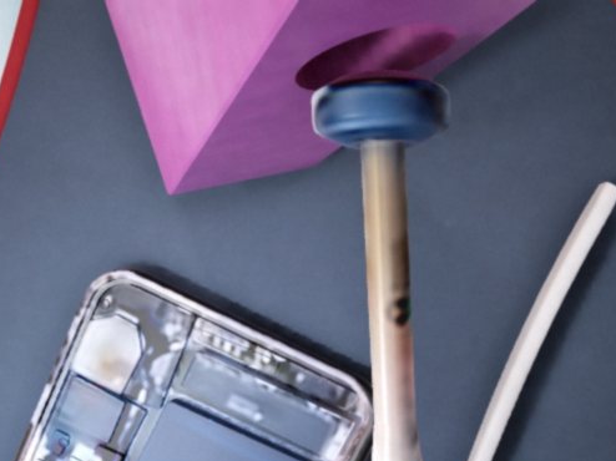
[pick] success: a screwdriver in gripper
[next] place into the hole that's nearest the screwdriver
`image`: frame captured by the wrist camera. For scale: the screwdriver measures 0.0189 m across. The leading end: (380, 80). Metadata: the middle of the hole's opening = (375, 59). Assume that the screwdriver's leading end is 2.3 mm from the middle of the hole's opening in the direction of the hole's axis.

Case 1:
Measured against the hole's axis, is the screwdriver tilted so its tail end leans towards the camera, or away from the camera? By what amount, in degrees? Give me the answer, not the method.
0 degrees
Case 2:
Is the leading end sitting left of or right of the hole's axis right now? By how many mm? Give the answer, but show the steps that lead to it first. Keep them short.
Leading end at (380, 80), hole at (375, 59)
Gap along the axis ≈ 2.3 mm
Pushed straight in, it lands at (375, 63)
Its miss has a component of 1.3 px left
Scale that way ≈ 7.43 px/mm
Offset = 1.3 / 7.43 = 0.2 mm
=> 0.2 mm left
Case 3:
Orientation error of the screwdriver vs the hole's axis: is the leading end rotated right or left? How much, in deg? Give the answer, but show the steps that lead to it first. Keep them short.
Leading end at (380, 80)
50 mm back along its center line: (393, 433)
If it were straight, that would be at (472, 422)
The difference has a component of 79.2 px left
At about 6.71 px/mm, that's 79.2 / 6.71 = 11.8 mm
Its tail end leans asin(11.8 / 50) = 14° that way, so its leading end points right
=> 14 degrees right
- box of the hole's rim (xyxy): [295, 22, 456, 90]
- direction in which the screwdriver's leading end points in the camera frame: [-0.03, -0.98, -0.17]
